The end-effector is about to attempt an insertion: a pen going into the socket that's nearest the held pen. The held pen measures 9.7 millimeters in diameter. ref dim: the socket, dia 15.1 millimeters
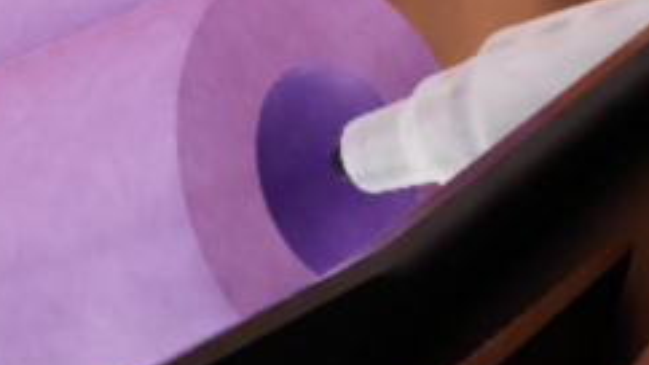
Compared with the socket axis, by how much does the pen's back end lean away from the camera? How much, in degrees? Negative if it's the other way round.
0

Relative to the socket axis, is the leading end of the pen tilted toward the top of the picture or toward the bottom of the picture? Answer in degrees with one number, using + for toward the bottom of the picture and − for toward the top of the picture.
-1

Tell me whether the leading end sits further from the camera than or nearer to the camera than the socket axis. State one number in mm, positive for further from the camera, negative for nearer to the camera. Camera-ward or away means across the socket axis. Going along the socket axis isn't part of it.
-5.1

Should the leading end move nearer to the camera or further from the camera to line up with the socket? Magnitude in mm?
Further, 5.1 mm

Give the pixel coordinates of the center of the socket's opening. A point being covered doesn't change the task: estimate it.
(338, 172)

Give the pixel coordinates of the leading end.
(337, 163)

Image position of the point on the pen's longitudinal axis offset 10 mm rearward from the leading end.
(458, 129)

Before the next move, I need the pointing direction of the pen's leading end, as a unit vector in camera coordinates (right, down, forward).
[-0.69, 0.29, 0.66]

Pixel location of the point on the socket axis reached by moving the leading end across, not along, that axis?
(390, 156)

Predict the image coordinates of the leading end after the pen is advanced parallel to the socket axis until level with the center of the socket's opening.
(285, 180)
